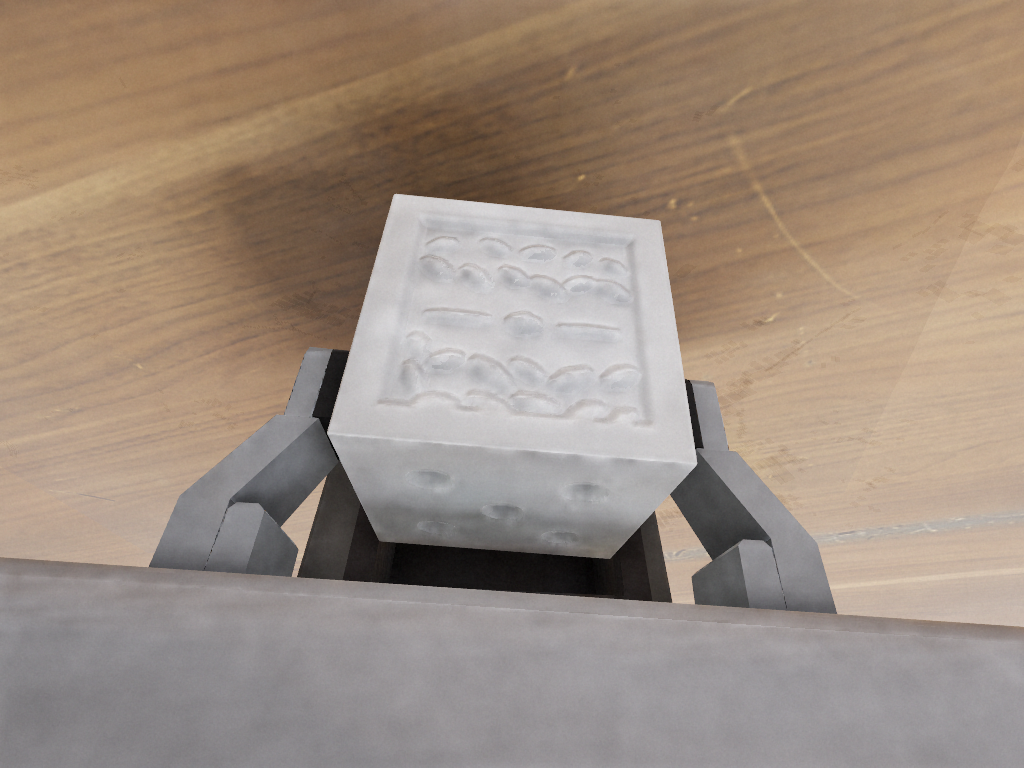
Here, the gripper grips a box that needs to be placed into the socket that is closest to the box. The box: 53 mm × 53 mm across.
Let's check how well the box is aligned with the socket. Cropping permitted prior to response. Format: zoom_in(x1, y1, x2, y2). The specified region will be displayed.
zoom_in(260, 230, 750, 720)
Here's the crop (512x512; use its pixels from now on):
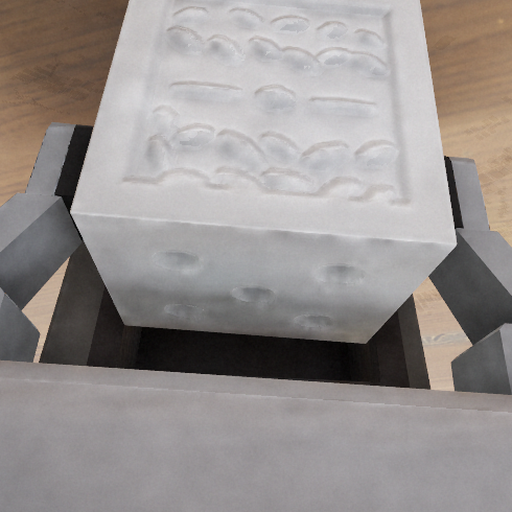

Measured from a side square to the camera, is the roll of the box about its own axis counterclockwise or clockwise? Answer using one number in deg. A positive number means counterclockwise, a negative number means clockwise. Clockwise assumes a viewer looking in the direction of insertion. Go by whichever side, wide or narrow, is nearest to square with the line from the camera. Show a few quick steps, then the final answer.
Across its leading end, its midline runs from [144, 216] to [361, 234]
Square to the camera, that would run from [146, 209] to [361, 240]
So it's rolled about 4° counterclockwise
Final answer: +4

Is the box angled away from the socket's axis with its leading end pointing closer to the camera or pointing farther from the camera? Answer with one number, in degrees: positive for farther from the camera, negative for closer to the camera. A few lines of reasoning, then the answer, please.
If it were straight, the box would be seen about 36° from end-on
It's seen about 26° from end-on
Its back end leans 36 - 26 = 10° closer to the camera, so its leading end points farther from the camera
Final answer: +10

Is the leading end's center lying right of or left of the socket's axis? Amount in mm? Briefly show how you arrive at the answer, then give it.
Leading end at [253, 225], socket at [253, 261]
Gap along the axis ≈ 11.8 mm
Pushed straight in, it lands at [250, 251]
Its miss has a component of 4.6 px left
Scale that way ≈ 3.87 px/mm
Offset = 4.6 / 3.87 = 1.2 mm
Final answer: left, 1.2 mm

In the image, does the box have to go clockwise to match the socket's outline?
No.

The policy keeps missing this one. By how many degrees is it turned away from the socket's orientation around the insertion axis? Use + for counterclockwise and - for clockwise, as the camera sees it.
-2°

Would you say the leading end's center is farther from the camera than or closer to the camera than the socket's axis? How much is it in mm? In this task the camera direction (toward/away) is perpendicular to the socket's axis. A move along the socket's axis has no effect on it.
farther, 2.7 mm
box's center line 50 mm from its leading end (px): [272, 93]
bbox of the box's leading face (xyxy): [123, 128, 366, 344]
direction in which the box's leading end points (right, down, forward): [-0.08, 0.54, 0.84]
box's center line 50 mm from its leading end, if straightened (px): [275, 59]
